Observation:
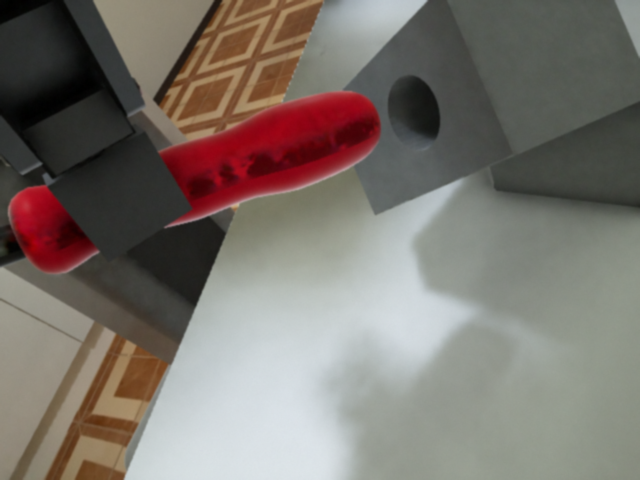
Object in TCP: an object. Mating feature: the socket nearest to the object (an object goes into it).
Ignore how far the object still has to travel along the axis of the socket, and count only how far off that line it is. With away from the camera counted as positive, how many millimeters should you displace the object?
1.8 mm

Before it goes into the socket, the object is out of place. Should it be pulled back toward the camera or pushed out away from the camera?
Pushed out

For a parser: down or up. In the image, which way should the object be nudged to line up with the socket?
down

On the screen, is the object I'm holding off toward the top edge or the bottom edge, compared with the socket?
top

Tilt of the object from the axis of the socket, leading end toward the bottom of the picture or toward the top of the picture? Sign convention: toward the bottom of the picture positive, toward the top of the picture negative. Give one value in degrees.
-1

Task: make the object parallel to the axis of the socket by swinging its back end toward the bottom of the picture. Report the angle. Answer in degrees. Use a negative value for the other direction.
-1

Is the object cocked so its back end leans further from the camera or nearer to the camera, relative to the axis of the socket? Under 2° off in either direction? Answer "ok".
ok

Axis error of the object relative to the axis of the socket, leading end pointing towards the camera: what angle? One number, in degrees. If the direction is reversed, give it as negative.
1

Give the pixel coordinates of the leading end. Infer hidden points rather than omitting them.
(369, 119)

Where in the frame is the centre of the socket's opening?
(412, 113)

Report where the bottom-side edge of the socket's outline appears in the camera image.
(422, 150)

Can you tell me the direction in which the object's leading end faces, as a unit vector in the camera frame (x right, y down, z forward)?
[0.83, -0.37, 0.41]

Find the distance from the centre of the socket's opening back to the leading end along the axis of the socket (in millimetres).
15.2 mm

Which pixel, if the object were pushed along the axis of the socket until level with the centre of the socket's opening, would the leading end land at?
(414, 105)

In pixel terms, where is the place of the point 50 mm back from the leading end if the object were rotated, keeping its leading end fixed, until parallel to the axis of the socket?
(180, 180)
